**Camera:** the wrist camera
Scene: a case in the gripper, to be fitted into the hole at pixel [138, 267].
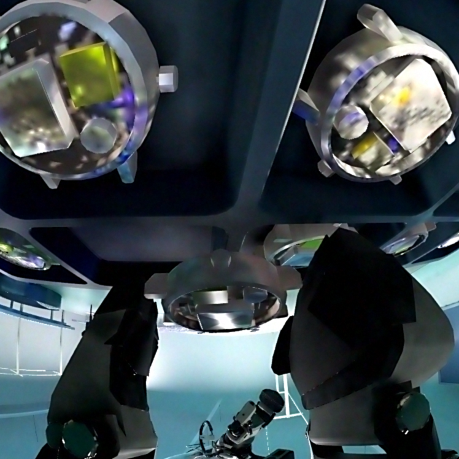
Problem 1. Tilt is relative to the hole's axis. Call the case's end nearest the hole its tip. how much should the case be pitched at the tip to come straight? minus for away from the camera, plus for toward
+17°
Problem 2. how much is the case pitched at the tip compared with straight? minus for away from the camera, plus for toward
-17°
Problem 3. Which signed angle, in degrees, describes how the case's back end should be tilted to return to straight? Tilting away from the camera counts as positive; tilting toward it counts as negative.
+17°
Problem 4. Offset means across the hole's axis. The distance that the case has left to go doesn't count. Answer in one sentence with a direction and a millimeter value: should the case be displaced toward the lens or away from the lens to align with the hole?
It should be displaced 13.2 mm away from the lens.
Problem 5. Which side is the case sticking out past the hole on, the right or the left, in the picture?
right
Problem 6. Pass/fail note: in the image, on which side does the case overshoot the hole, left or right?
Right
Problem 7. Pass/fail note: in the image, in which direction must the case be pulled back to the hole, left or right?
Left
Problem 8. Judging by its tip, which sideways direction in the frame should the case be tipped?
Left
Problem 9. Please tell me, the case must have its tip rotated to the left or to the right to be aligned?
To the left.
